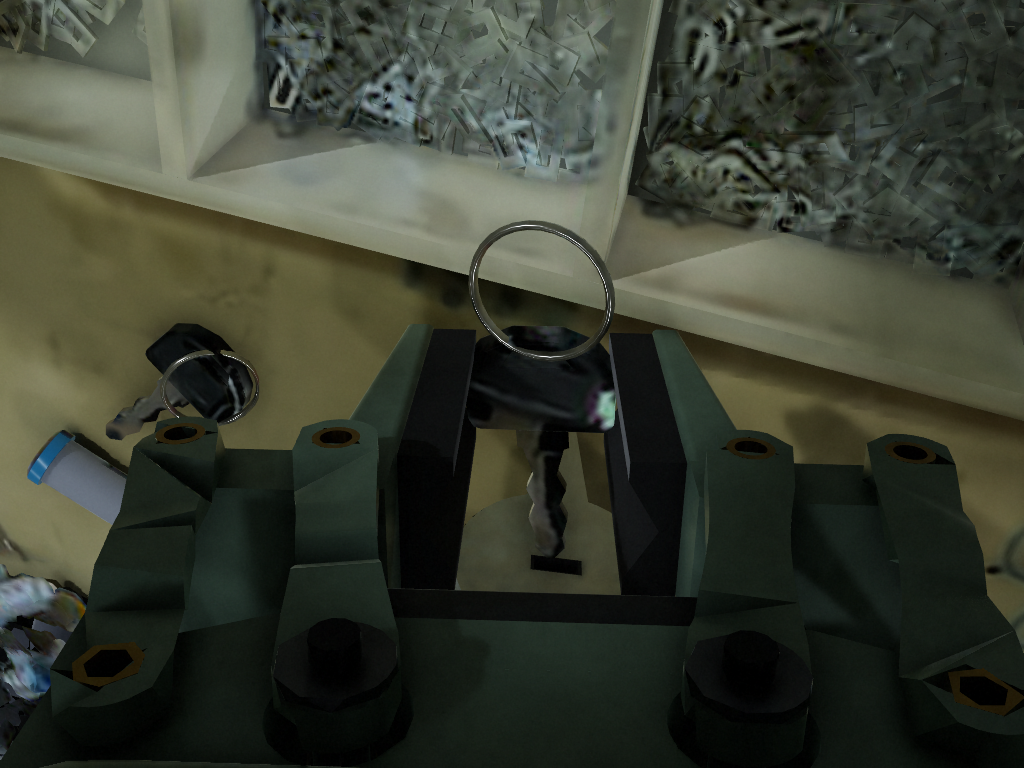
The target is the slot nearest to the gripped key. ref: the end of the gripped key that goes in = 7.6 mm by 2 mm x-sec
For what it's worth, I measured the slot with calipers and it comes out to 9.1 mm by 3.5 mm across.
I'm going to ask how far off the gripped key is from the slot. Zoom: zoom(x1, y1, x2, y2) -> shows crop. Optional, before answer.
zoom(470, 430, 650, 610)
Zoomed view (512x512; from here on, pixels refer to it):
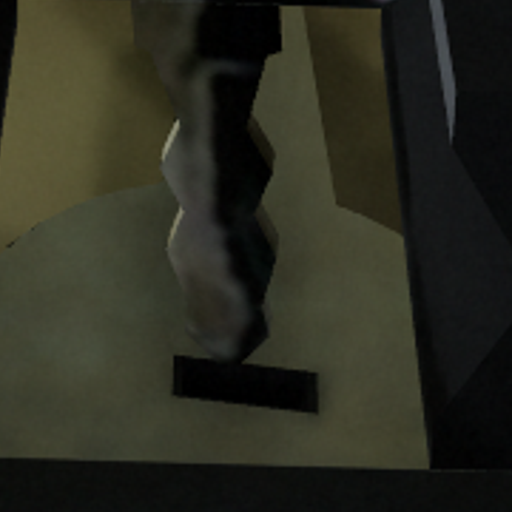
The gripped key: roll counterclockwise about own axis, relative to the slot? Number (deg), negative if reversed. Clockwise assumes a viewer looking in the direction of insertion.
-5
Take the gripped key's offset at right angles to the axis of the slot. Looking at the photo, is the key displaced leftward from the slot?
Yes
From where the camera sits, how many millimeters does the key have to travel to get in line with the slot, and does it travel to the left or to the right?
1.5 mm, to the right
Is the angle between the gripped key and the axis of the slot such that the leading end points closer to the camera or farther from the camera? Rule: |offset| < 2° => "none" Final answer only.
farther
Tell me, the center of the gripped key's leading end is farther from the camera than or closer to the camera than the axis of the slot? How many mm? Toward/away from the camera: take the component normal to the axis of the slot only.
0.3 mm closer
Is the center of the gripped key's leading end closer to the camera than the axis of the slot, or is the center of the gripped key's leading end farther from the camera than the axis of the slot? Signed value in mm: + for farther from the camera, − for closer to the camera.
-0.3
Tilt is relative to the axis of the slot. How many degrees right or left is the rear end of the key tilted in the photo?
10° left.
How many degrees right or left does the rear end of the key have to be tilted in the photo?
10° right.
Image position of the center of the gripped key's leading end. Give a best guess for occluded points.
[230, 352]
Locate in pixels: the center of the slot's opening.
[245, 384]
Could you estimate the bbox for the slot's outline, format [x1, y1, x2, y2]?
[181, 358, 308, 410]
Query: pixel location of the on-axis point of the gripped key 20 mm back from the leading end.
[216, 149]
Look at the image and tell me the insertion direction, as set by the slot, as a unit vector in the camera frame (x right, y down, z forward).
[-0.12, 0.79, 0.60]
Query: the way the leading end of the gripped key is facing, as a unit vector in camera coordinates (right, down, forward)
[0.07, 0.78, 0.62]
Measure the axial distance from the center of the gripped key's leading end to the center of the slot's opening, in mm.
3.1
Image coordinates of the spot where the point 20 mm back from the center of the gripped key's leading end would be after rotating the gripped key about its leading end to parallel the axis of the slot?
[273, 146]
